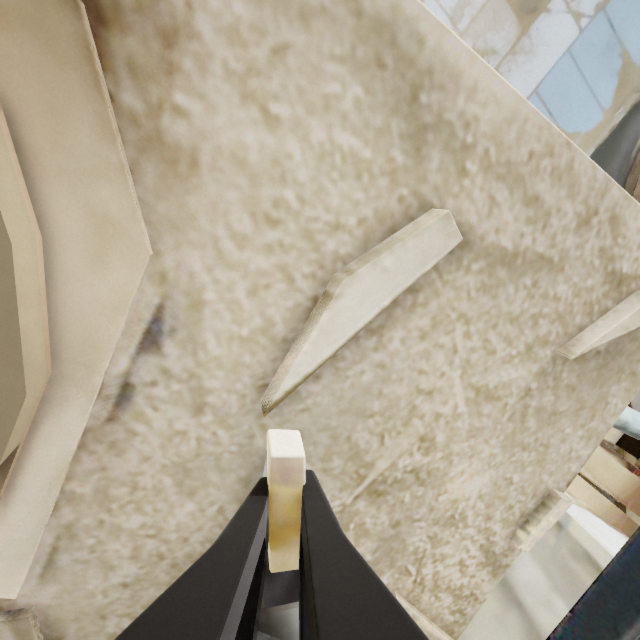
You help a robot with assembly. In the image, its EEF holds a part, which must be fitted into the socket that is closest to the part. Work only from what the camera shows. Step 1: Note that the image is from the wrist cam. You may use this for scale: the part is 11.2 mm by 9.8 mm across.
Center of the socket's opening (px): (285, 581)
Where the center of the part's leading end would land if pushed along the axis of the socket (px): (286, 568)
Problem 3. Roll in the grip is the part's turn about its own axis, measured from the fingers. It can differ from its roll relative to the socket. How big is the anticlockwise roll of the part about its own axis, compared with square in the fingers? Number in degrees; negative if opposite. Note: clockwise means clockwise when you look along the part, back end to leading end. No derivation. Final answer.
9
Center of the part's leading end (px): (286, 556)
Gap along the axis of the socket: 5.2 mm
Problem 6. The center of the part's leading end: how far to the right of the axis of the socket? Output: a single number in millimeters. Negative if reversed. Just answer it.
0.3
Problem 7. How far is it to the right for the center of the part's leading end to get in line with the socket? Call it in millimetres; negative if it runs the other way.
-0.3
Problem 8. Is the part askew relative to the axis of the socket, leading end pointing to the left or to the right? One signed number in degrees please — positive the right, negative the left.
0
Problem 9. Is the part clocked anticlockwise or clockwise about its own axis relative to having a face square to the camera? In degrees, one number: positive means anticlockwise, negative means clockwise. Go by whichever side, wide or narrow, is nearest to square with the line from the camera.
5
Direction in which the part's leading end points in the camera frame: [-0.04, 0.91, 0.42]
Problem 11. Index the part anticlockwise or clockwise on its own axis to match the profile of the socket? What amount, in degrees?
2° anticlockwise
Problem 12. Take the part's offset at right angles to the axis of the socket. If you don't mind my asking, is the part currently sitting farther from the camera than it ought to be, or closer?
farther
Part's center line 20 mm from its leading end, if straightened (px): (286, 505)
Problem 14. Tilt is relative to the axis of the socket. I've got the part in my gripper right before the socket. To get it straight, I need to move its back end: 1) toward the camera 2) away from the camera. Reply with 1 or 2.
2
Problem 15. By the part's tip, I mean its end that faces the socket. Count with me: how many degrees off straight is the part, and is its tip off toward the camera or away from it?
6 degrees, away from the camera.
